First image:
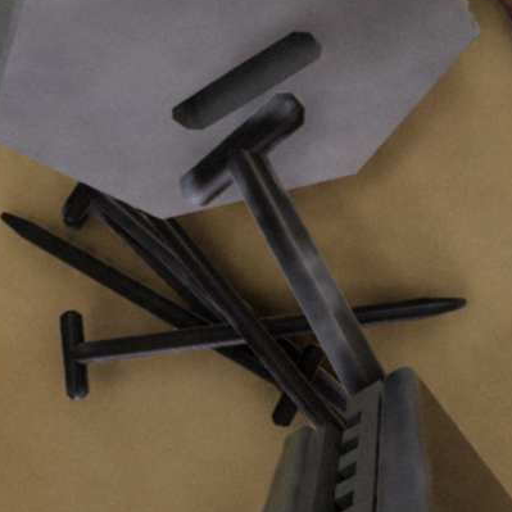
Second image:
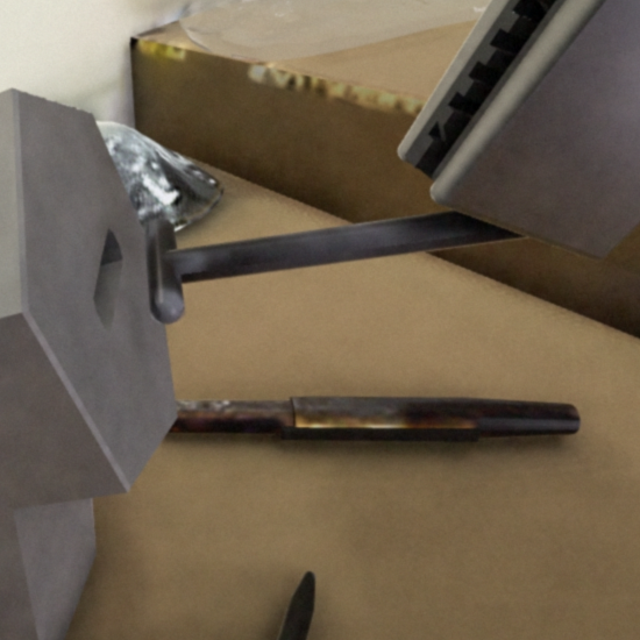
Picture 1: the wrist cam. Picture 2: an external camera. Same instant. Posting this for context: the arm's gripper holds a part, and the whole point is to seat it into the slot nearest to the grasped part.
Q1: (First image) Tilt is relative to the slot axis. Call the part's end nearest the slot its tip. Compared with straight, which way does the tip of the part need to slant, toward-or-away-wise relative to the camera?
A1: Away from the camera
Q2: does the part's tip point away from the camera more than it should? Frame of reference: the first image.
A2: no
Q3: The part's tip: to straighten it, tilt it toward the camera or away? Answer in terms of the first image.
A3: Away, by 8.9°.
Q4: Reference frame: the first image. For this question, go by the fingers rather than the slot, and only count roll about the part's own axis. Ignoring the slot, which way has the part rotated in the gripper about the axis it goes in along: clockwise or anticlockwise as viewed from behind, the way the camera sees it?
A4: anticlockwise
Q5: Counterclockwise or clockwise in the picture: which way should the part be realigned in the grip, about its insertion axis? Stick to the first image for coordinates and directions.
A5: clockwise
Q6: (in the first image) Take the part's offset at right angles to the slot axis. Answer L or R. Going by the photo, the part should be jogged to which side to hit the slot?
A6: R
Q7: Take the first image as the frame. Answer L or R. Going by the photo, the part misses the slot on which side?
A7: L
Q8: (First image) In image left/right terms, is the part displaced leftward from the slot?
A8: Yes
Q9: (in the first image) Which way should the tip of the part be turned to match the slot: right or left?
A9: Right
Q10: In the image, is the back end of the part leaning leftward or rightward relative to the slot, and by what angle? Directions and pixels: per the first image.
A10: Rightward, 10.7°
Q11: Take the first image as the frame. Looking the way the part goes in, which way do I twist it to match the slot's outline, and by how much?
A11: Clockwise, 9.2°
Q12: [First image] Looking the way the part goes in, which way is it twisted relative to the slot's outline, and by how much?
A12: Counterclockwise, 9.2°
